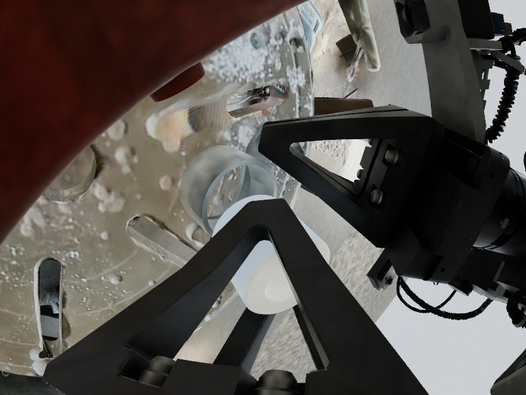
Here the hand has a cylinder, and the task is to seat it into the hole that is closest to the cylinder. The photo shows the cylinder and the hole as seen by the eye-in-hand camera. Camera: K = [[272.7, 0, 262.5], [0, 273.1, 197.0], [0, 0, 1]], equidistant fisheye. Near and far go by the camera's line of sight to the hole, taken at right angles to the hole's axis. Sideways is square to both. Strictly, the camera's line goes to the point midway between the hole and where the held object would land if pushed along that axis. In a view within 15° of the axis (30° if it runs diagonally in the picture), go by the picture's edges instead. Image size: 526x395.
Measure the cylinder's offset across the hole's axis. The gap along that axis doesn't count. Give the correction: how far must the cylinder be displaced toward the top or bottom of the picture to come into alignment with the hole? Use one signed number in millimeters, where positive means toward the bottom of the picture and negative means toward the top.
-7 mm
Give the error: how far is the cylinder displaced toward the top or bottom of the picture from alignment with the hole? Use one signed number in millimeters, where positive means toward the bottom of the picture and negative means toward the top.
+7 mm
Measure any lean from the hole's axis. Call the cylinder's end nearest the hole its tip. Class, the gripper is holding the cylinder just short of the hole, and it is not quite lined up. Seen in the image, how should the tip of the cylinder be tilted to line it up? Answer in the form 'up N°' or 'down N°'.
down 8°
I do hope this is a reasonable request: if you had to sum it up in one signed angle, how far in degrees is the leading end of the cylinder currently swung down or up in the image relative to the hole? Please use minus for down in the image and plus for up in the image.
+8°
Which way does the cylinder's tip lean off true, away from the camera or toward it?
Away
